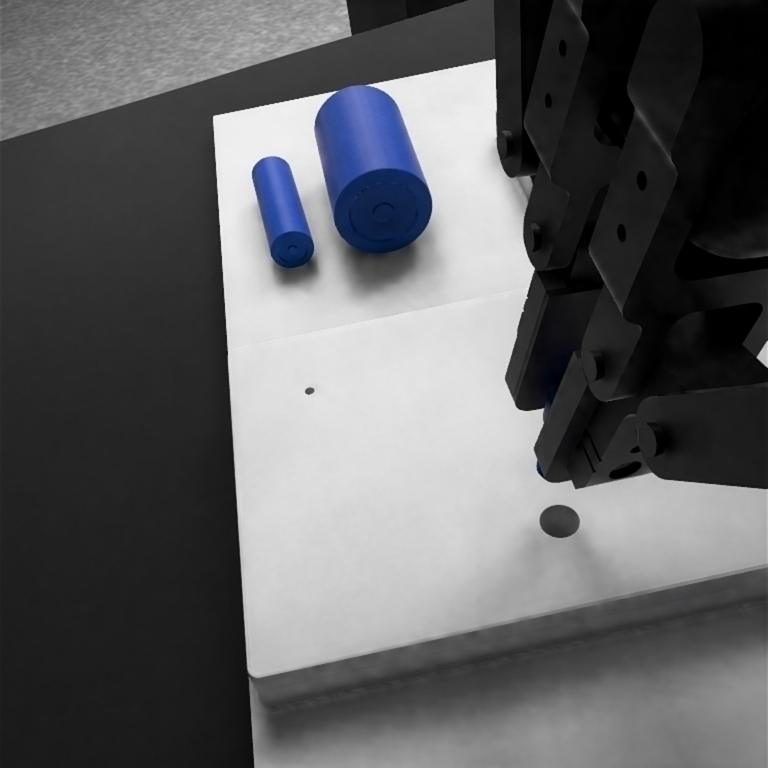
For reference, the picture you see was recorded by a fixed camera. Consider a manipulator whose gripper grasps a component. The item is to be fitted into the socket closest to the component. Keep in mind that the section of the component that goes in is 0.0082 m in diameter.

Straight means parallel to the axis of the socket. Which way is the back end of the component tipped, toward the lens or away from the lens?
Toward the lens
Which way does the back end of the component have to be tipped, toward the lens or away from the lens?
Away from the lens
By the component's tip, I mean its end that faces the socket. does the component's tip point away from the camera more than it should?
yes
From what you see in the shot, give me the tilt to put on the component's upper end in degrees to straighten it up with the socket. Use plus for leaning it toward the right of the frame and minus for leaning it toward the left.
-10.7°
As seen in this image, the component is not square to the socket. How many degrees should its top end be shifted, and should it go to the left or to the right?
10.7 degrees, to the left
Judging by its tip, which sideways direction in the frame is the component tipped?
Left
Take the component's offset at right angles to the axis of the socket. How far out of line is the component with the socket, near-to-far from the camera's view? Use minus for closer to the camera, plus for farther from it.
+6.8 mm
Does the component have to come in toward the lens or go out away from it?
in
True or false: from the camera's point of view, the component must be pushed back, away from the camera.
False
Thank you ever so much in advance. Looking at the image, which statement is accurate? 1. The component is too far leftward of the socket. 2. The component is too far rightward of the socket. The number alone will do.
1
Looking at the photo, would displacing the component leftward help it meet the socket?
No
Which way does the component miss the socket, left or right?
left
